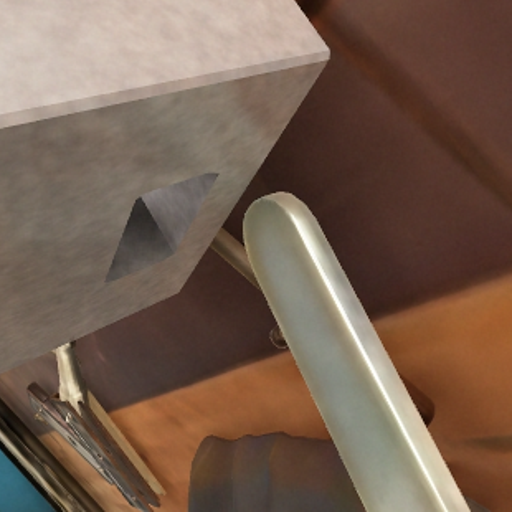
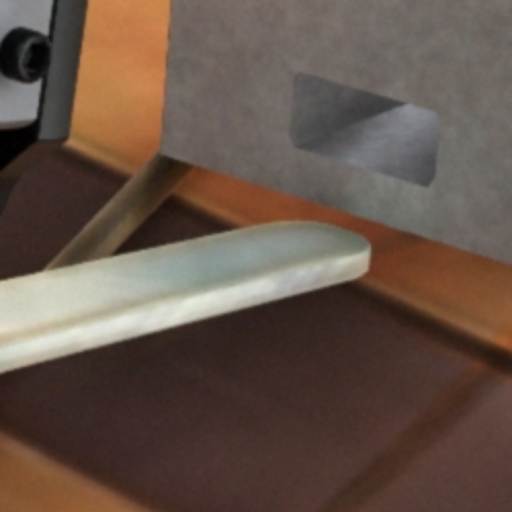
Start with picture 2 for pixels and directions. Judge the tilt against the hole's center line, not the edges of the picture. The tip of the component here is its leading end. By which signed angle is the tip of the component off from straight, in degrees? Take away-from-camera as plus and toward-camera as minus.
-2.2°
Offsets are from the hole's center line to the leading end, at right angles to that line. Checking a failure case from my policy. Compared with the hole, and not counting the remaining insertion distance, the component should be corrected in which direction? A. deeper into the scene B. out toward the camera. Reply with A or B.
B
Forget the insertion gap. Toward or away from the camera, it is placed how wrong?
Too far away from the camera
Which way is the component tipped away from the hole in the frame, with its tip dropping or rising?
dropping
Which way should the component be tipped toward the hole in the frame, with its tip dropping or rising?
rising
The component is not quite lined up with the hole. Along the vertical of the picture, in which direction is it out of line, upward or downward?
Downward
